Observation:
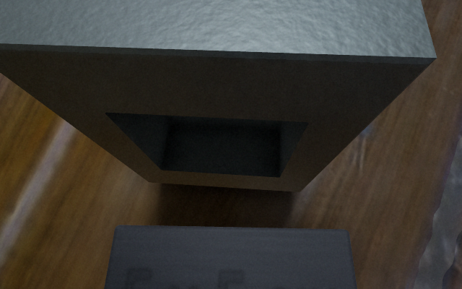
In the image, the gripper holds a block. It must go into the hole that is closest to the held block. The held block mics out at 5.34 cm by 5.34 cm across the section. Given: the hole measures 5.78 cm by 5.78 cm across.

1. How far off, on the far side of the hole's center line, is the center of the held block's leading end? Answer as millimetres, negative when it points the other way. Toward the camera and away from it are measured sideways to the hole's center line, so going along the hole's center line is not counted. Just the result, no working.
-5.3
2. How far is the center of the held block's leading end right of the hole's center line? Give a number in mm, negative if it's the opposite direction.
8.9
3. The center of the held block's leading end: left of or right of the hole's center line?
right
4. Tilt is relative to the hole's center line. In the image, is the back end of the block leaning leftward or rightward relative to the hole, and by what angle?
Rightward, 3°
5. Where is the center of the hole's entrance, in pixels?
(213, 153)
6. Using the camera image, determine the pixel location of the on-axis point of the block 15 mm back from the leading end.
(231, 286)
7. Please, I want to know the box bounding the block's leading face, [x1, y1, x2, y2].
[114, 224, 350, 238]
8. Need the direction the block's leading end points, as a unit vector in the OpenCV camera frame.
[0.02, -0.93, 0.38]
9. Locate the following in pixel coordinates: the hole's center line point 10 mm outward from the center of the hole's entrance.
(211, 178)
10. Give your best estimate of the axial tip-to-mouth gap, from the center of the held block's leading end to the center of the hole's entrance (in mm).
28.7 mm
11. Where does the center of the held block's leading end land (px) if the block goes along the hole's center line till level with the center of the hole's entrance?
(238, 150)
